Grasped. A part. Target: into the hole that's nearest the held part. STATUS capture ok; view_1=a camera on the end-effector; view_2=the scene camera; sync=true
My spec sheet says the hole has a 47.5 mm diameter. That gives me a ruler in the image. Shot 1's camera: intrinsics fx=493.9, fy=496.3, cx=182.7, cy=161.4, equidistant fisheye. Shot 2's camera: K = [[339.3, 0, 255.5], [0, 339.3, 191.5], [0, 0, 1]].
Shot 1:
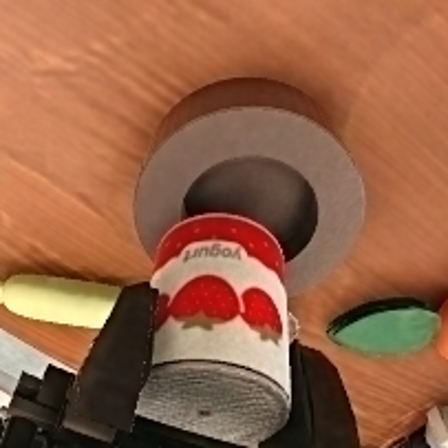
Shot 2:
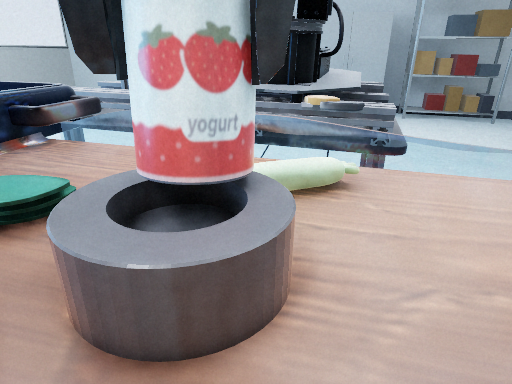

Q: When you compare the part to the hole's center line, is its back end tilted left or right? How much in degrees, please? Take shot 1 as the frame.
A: 2.4° left
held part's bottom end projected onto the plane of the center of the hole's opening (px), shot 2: (197, 180)
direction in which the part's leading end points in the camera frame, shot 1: [0.12, -0.52, 0.85]
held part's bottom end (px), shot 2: (197, 169)
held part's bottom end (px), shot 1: (220, 262)
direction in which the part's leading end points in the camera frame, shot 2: [-0.02, 0.95, 0.30]
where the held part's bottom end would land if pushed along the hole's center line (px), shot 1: (220, 254)
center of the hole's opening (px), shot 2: (179, 198)
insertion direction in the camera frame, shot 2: [-0.01, 0.92, 0.39]

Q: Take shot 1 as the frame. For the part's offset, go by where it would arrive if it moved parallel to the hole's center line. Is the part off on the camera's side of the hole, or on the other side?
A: the other side
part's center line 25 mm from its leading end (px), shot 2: (194, 103)
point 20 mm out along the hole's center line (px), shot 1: (252, 254)
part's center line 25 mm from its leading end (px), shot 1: (215, 315)

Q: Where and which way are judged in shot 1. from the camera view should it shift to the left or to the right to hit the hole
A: to the right

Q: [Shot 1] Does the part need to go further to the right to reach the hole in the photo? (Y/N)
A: Y
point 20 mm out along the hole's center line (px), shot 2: (175, 142)
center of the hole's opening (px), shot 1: (250, 218)

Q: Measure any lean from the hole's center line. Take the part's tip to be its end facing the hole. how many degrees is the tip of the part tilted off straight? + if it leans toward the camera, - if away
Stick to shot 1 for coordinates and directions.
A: +4.5°

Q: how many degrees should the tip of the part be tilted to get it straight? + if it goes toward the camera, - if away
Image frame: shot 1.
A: -4.5°
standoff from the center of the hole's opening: 0.005 m
